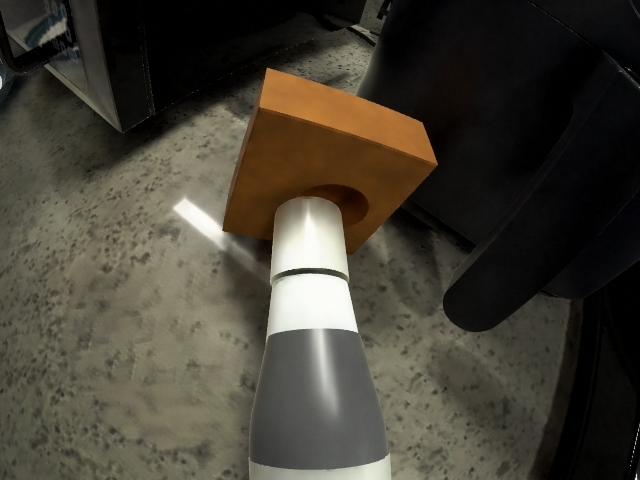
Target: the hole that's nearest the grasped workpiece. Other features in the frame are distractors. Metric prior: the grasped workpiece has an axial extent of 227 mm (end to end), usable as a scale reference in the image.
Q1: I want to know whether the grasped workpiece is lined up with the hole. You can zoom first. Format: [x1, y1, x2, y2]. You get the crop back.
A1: [170, 120, 530, 480]
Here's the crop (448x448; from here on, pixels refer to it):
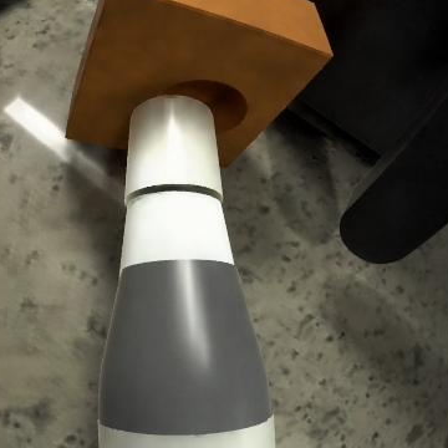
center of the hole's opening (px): [200, 110]
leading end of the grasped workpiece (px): [171, 114]
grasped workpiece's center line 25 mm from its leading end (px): [174, 175]
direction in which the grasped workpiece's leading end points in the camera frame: [-0.05, -0.88, 0.47]
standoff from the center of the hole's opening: 3.4 mm
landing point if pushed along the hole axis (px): [171, 107]

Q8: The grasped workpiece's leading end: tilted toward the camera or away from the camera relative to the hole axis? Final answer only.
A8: toward

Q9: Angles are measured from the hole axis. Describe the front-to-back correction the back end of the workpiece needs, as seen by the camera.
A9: Leaning toward the camera

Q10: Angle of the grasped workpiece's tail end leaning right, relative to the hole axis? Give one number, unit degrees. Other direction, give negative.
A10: 1
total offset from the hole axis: 11.2 mm
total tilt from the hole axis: 5°
